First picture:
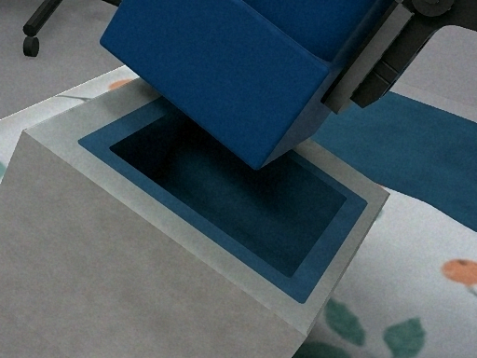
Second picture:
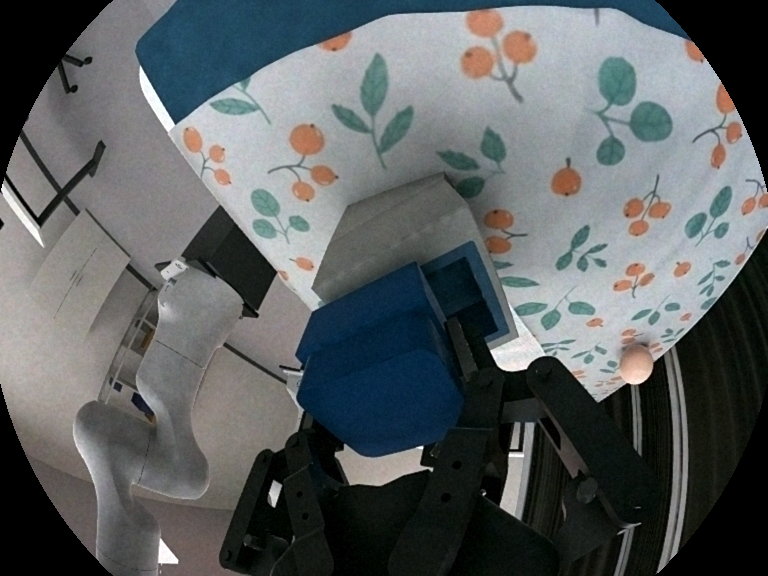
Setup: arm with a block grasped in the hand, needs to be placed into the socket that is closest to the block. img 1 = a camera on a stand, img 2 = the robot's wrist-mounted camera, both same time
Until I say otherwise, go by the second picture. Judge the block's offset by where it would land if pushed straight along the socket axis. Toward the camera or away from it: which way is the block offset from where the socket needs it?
Toward

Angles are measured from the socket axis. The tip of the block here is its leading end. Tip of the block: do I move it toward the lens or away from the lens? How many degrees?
Toward the lens, 7°

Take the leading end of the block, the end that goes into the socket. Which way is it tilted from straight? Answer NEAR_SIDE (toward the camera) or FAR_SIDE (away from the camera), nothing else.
FAR_SIDE

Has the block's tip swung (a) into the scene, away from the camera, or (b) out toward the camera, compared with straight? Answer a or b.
a

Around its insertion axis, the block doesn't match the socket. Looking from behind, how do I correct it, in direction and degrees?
Counter-clockwise by 3°

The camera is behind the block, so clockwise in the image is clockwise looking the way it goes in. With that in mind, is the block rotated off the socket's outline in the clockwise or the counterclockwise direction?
It's rotated off in the clockwise direction.

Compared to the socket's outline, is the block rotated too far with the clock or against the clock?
with

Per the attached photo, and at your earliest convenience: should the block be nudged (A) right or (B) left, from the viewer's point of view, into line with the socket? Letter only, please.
A

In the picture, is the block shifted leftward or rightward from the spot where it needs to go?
It's shifted leftward.
